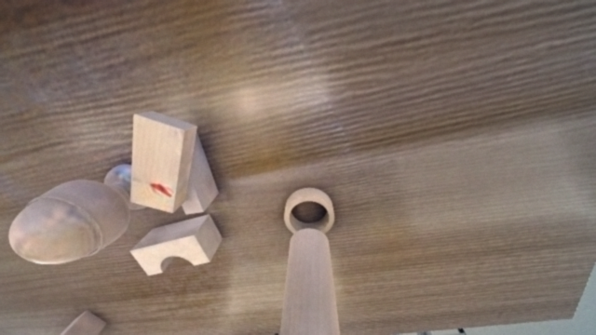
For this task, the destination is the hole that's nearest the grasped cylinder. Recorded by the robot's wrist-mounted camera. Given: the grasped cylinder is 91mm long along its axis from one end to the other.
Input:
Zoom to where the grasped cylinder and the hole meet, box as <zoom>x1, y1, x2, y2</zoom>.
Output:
<zoom>250, 145, 440, 335</zoom>
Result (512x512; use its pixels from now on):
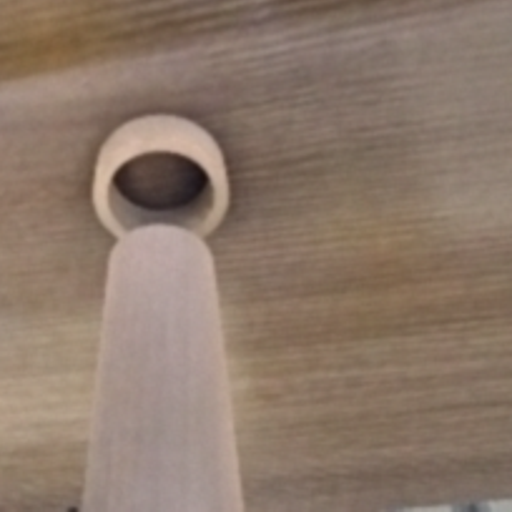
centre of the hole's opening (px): (160, 197)
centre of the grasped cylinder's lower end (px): (160, 266)
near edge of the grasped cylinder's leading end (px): (160, 224)
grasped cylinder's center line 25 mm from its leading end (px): (161, 338)
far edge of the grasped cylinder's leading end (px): (161, 304)
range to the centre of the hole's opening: 18.1 cm
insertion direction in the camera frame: [0.04, -0.38, 0.92]
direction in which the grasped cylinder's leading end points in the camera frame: [0.05, -0.40, 0.92]
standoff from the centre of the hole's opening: 14.7 mm
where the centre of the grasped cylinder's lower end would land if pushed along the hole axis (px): (160, 232)
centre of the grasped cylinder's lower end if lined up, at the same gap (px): (161, 228)
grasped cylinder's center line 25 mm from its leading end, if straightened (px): (162, 336)
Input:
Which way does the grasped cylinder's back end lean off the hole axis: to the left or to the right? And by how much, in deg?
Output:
left, 1°
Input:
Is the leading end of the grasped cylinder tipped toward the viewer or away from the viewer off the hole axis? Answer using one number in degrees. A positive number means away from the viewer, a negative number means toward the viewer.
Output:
-1
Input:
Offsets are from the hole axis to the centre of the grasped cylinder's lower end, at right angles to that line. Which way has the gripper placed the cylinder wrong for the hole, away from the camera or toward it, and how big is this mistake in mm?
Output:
Away from the camera, 13.5 mm.
